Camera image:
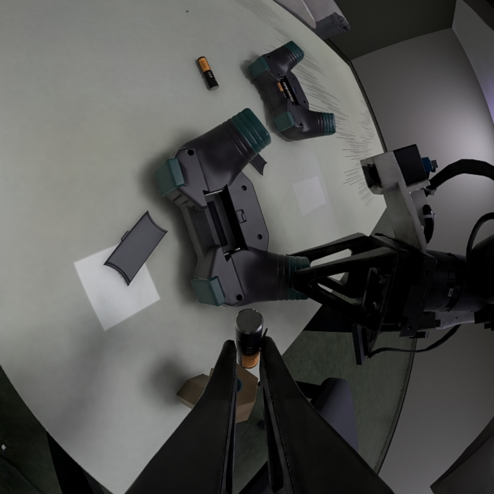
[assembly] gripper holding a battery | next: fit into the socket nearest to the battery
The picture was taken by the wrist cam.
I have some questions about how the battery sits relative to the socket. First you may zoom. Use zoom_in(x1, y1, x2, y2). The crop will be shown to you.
zoom_in(180, 270, 350, 440)
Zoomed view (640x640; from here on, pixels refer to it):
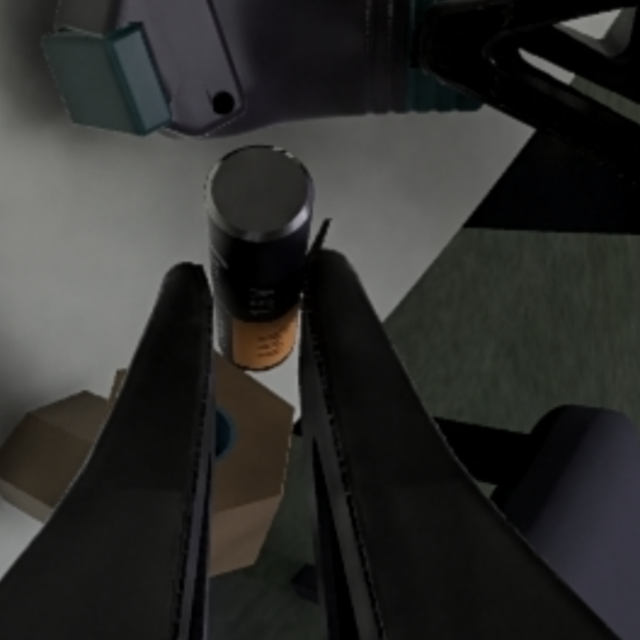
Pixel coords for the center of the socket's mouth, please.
(196, 431)
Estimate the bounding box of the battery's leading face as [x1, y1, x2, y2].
[218, 305, 293, 374]
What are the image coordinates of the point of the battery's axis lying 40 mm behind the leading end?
(259, 209)
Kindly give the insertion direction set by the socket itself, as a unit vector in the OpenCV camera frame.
[-0.14, 0.86, 0.49]
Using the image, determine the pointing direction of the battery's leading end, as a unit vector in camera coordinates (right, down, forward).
[0.00, 0.69, 0.72]
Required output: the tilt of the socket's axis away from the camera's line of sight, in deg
29 deg
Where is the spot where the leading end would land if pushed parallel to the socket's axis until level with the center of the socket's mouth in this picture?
(227, 446)
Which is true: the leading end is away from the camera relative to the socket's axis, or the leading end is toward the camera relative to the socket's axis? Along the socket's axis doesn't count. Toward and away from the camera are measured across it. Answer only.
Toward
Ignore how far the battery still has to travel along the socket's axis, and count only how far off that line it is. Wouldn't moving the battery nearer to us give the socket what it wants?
No
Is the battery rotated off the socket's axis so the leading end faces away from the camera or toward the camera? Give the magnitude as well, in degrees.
Away, 18 deg
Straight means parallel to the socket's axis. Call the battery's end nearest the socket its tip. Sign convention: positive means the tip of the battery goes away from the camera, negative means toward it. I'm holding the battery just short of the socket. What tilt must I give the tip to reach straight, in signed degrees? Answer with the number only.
-18
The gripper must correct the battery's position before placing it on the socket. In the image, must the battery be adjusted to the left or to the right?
To the left
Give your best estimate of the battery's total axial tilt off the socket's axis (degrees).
18 deg
